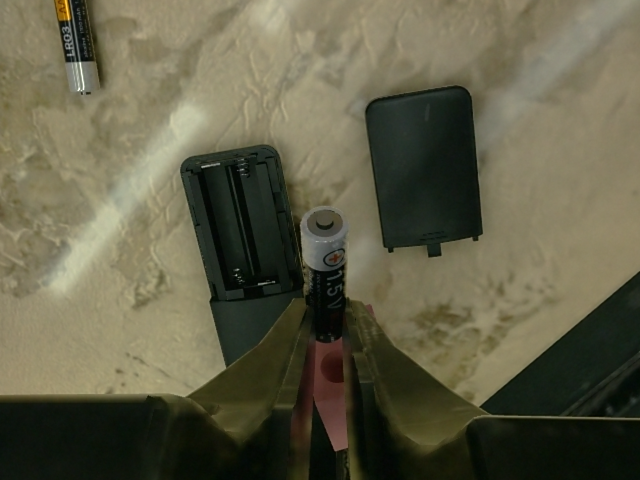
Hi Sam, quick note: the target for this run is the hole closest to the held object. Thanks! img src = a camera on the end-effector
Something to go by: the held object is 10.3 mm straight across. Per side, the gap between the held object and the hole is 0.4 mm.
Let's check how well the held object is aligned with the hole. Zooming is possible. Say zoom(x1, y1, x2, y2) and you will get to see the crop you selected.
zoom(220, 190, 410, 380)
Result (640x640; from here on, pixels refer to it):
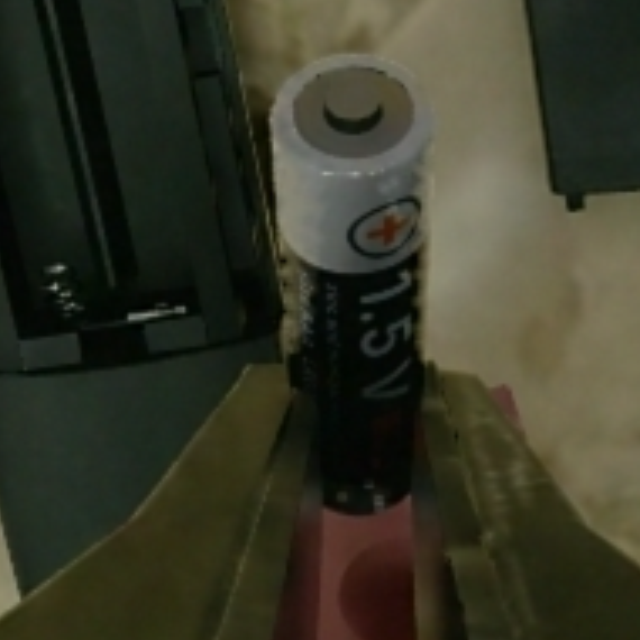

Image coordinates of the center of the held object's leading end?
x=358, y=462

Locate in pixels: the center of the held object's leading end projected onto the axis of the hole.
x=358, y=459

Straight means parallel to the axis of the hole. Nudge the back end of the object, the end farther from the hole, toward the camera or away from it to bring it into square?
Away from it

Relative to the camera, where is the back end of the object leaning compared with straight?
Toward the camera

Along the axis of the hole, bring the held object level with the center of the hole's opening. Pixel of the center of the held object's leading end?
x=398, y=595

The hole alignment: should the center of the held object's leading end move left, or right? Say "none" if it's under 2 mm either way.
none

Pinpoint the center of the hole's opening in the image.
x=398, y=592

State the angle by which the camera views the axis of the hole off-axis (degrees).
28.1°

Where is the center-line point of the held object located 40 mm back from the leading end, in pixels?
x=353, y=142

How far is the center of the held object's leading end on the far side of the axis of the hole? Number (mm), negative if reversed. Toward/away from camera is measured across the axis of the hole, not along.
-0.3

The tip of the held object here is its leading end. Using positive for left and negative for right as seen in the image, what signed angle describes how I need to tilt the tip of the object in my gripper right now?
-8.0°

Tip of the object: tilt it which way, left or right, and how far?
8.0° to the right

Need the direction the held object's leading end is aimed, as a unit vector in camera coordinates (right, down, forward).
[0.02, 0.63, 0.78]

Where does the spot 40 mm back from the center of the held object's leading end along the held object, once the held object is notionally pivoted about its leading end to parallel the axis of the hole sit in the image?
x=261, y=140

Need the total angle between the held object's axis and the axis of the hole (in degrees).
8.5°
